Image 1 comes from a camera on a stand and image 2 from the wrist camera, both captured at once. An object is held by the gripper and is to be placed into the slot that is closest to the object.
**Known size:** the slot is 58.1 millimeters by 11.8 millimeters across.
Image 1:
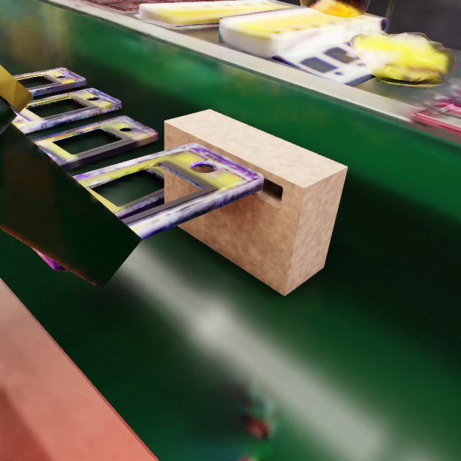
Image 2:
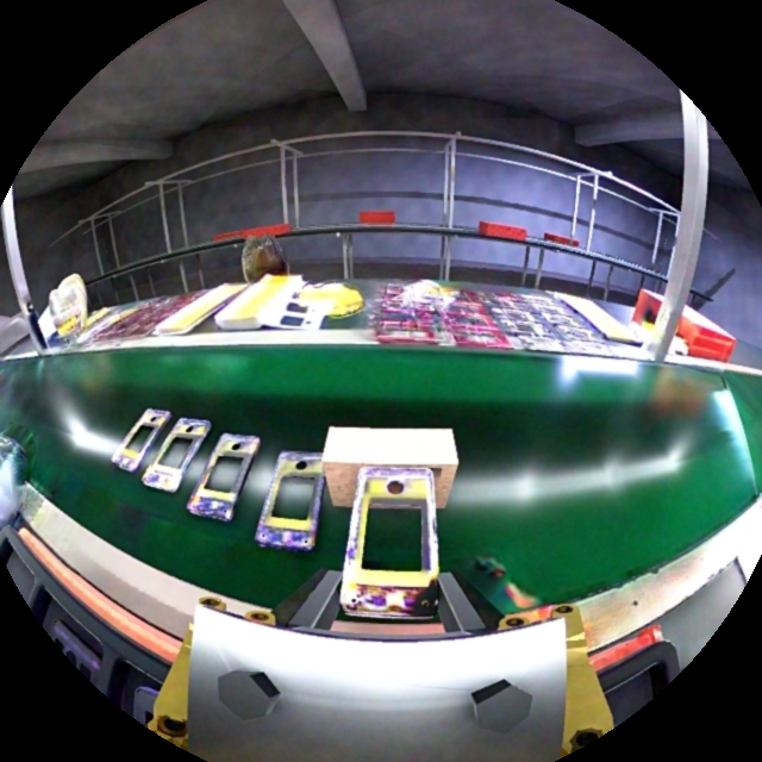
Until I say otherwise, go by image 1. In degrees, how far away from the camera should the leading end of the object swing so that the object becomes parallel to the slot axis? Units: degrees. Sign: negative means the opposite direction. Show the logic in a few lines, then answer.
If it were straight, the object would be seen about 48° from end-on
It's seen about 49° from end-on
Its tail end leans 49 - 48 = 1° farther from the camera, so its leading end points closer to the camera
Final answer: 1
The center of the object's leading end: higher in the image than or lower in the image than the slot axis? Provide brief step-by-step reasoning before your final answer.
Leading end at (229,163), slot at (237,175)
Gap along the axis ≈ 1.6 mm
Pushed straight in, it lands at (231,162)
Its miss has a component of 14.3 px up in the image
Scale that way ≈ 1.99 px/mm
Offset = 14.3 / 1.99 = 7.2 mm
Final answer: Higher
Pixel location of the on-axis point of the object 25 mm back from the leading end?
(190,176)
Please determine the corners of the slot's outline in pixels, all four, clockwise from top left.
(199,145), (283,187), (280,209), (198,165)
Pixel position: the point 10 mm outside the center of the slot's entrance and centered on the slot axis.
(223,181)
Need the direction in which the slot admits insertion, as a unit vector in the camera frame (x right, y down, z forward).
[0.70, -0.35, 0.63]
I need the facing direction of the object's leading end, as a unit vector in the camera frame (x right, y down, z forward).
[0.72, -0.33, 0.61]
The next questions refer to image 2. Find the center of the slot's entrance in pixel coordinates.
(402,472)
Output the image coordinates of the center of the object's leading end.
(396,469)
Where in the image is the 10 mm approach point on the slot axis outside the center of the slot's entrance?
(402,483)
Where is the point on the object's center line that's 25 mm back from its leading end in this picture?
(394,498)
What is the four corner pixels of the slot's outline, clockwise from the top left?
(362,466), (442,467), (440,477), (363,476)
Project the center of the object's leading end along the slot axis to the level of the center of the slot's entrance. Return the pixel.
(396,468)
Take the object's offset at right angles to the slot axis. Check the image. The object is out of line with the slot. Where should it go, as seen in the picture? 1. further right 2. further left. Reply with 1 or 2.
1
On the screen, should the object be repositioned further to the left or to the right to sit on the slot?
It should be repositioned further to the right.
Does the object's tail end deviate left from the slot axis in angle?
Yes
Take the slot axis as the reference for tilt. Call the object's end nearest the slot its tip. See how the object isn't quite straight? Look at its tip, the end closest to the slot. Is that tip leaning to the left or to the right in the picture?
Right
